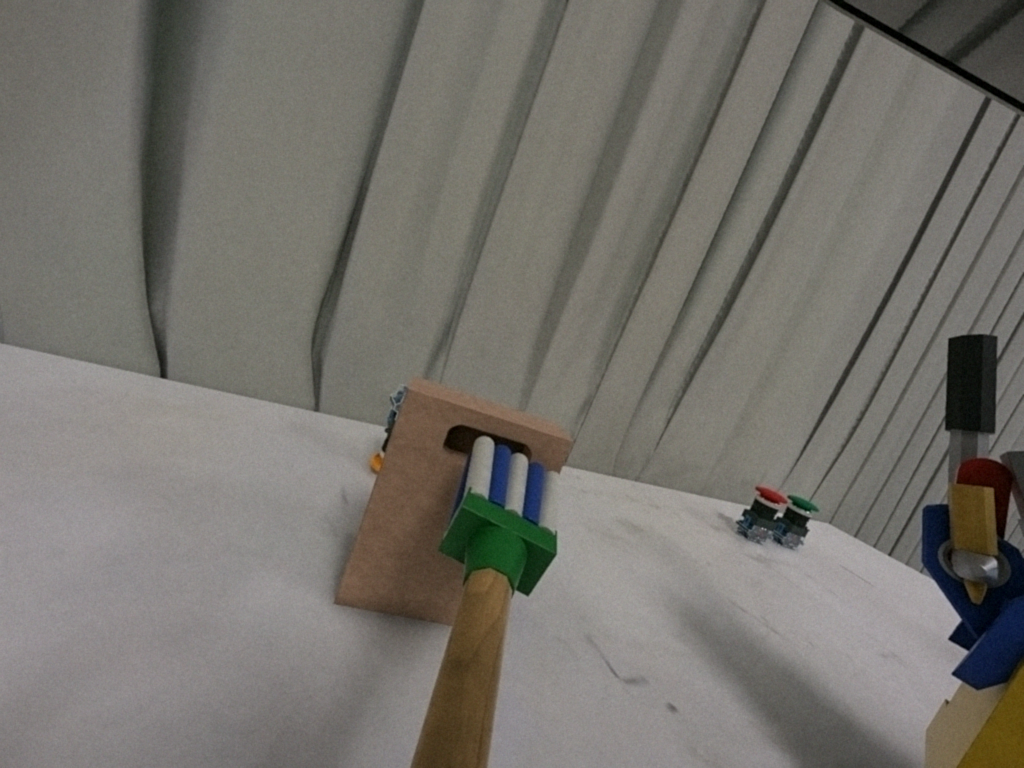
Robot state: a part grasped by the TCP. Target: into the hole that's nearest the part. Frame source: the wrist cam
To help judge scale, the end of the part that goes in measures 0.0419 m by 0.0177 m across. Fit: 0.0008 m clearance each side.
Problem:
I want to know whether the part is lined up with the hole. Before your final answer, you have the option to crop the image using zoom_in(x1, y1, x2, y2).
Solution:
zoom_in(300, 218, 850, 768)
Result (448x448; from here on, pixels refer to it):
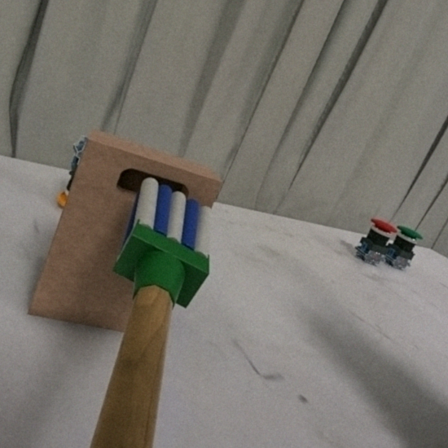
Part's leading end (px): [174, 203]
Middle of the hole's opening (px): [152, 190]
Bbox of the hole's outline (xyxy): [115, 168, 188, 211]
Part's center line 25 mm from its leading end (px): [169, 229]
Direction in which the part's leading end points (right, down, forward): [0.11, -0.27, 0.96]
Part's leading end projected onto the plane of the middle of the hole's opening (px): [169, 190]
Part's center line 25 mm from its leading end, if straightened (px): [183, 226]
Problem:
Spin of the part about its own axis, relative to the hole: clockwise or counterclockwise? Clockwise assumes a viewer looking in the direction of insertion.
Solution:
Clockwise
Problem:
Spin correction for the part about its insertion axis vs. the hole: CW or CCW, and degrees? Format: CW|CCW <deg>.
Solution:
CCW 6
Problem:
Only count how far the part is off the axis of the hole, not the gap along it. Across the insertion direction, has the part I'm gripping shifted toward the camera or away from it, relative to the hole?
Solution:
It has shifted away from the camera.
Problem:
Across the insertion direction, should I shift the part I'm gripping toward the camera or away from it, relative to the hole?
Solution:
I should shift it toward the camera.
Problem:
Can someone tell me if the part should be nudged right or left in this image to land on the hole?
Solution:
It should be nudged left.
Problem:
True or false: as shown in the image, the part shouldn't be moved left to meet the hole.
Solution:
False
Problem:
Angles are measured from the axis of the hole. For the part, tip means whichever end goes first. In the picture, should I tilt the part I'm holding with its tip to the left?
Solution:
Yes
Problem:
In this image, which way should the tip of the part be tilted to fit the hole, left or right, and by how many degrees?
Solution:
Left, 16 degrees
